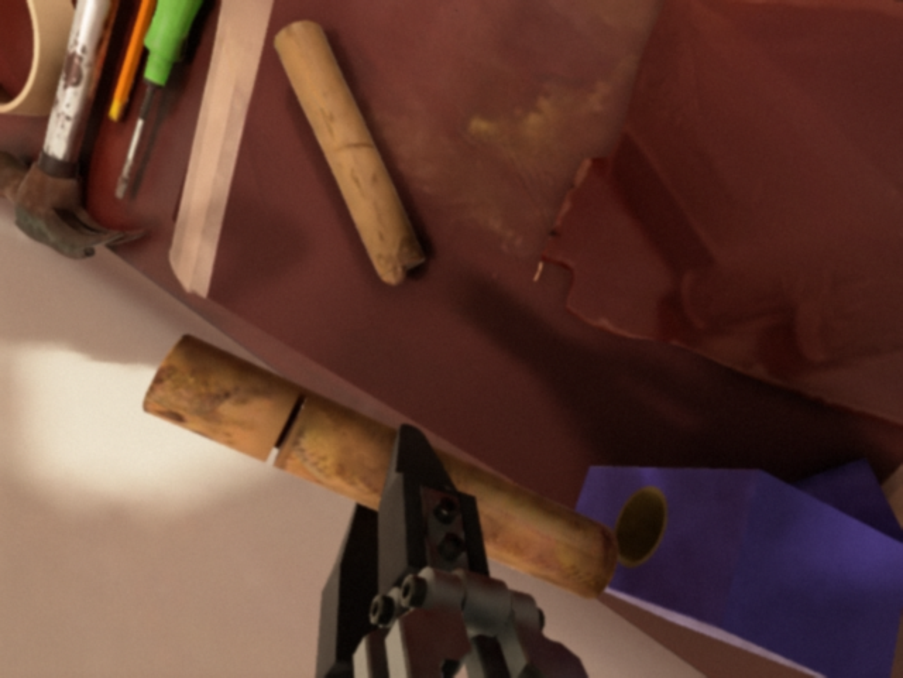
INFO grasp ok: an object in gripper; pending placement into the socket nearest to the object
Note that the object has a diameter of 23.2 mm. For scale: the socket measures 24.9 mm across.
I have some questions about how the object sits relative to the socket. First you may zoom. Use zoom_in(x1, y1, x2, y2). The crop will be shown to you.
zoom_in(400, 368, 710, 678)
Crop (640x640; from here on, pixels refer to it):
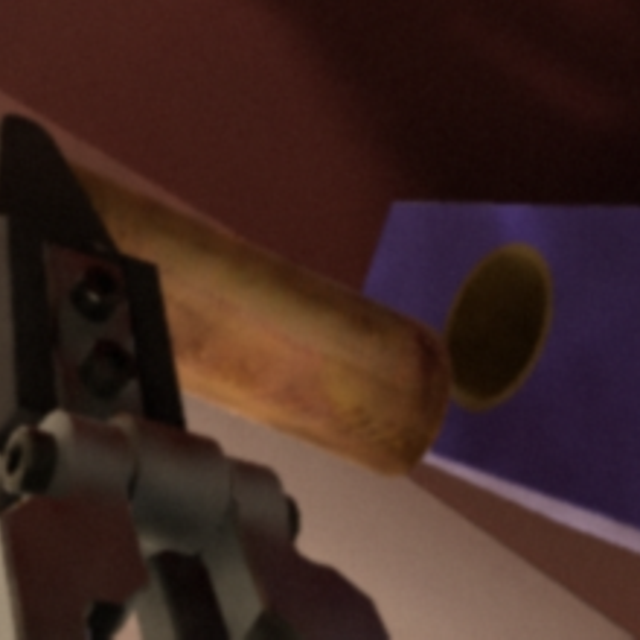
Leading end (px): (407, 400)
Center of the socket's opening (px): (494, 324)
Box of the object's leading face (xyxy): [363, 326, 456, 479]
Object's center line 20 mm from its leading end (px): (296, 351)
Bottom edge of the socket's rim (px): (466, 397)
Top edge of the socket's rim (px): (521, 253)
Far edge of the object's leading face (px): (372, 380)
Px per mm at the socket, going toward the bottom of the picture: 6.2
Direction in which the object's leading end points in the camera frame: [0.87, 0.44, 0.21]
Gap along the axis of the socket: 16.1 mm
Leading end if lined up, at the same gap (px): (413, 286)
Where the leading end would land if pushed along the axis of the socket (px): (494, 440)

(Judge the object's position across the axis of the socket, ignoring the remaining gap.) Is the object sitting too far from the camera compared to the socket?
No

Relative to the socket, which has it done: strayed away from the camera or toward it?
toward

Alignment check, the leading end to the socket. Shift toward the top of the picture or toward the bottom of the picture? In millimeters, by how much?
16.3 mm up

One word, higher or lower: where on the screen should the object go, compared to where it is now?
higher
